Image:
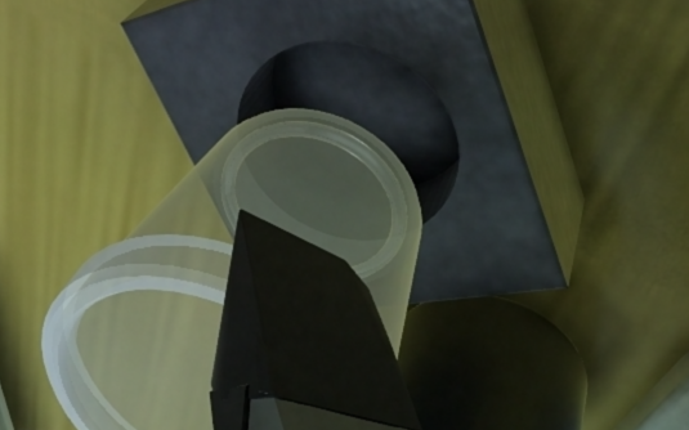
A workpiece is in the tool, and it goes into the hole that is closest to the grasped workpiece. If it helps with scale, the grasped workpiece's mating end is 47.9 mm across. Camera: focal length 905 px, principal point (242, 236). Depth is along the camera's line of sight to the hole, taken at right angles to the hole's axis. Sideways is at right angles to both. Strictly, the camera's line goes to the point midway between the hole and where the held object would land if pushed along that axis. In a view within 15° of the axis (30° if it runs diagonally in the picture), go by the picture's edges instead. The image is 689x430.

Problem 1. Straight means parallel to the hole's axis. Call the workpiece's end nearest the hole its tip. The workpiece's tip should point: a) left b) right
b
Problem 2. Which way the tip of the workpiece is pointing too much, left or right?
It points too much to the left.
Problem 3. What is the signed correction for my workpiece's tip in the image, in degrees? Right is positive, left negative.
2°
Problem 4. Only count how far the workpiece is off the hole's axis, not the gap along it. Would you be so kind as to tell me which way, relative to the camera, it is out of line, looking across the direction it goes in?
Away from the camera
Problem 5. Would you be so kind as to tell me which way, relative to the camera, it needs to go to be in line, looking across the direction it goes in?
Toward the camera
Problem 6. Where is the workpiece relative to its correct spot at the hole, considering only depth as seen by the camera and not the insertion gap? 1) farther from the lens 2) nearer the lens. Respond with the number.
1
